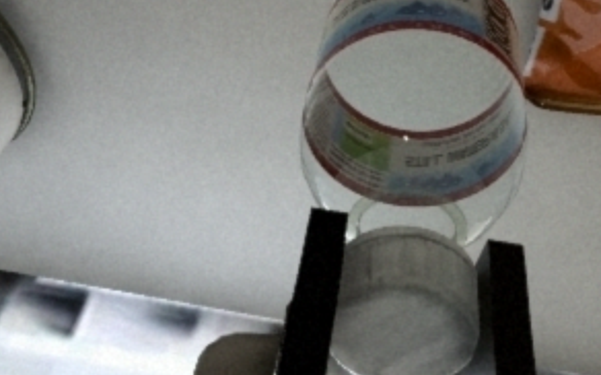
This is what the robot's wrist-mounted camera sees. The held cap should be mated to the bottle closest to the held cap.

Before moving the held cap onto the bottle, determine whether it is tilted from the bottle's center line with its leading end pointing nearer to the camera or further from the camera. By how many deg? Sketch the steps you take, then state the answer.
Leading end at (403, 281)
10 mm back along its center line: (401, 321)
If it were straight, that would be at (400, 324)
The difference has a component of 3.4 px nearer to the camera
At about 3.25 px/mm, that's 3.4 / 3.25 = 1.0 mm
Its tail end leans asin(1.0 / 10) = 6° that way, so its leading end points further from the camera
Answer: 6° further
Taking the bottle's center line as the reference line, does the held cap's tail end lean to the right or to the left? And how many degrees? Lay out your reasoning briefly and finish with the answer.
Leading end at (403, 281)
10 mm back along its center line: (401, 321)
If it were straight, that would be at (400, 324)
The difference has a component of 1.1 px to the right
At about 5.52 px/mm, that's 1.1 / 5.52 = 0.2 mm
Its tail end leans asin(0.2 / 10) = 1° that way, so its leading end points to the left
Answer: 1° right
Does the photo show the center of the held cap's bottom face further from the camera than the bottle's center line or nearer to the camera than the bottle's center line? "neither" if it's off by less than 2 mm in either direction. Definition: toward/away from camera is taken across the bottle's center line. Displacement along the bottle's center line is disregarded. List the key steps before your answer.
Leading end at (403, 281), bottle at (406, 233)
Gap along the axis ≈ 30.6 mm
Pushed straight on, it lands at (410, 174)
Its miss has a component of 58.7 px nearer to the camera
Scale that way ≈ 3.03 px/mm
Offset = 58.7 / 3.03 = 19.4 mm
Answer: nearer
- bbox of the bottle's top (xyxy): [346, 189, 467, 272]
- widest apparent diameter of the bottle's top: 122 px
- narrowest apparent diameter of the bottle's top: 82 px
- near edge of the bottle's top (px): (409, 189)
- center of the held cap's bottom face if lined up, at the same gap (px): (399, 339)
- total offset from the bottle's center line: 19.4 mm
